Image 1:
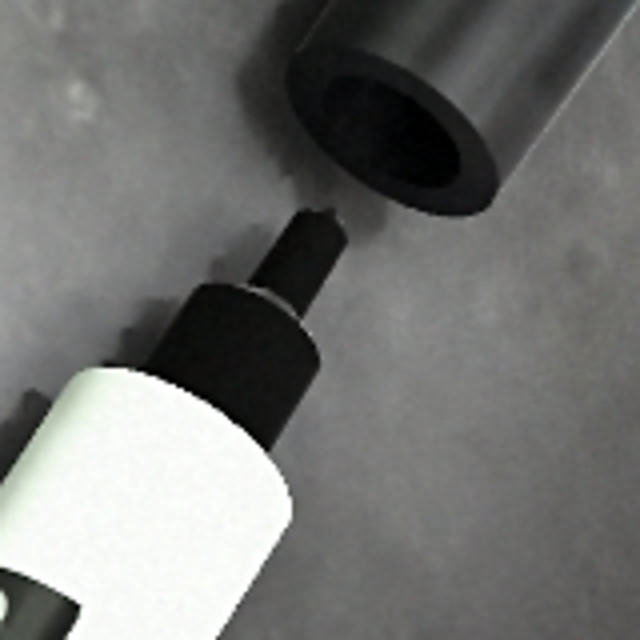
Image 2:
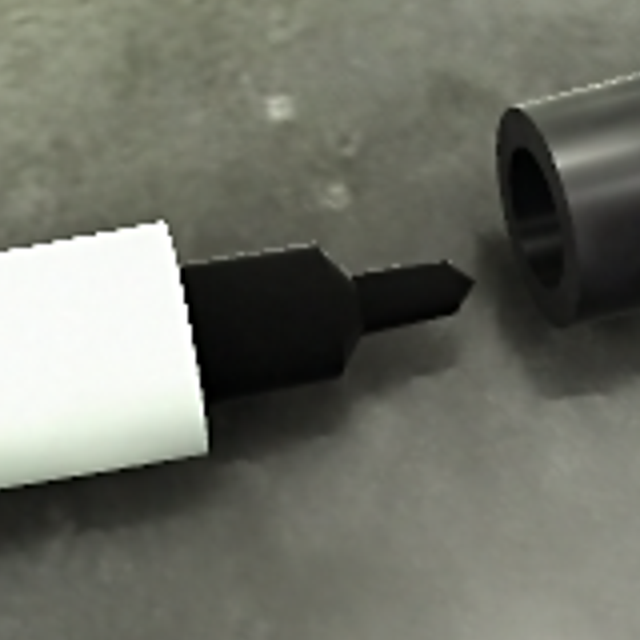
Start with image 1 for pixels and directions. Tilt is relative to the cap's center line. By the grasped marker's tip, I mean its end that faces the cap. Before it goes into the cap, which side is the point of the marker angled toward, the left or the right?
It's angled toward the left.
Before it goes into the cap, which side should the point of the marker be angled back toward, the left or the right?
It should be angled back toward the right.
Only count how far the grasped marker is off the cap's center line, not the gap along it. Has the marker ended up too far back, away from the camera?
Yes
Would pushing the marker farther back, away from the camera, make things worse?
Yes
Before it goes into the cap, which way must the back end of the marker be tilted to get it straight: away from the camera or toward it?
The back end must be tilted 4° away from the camera.
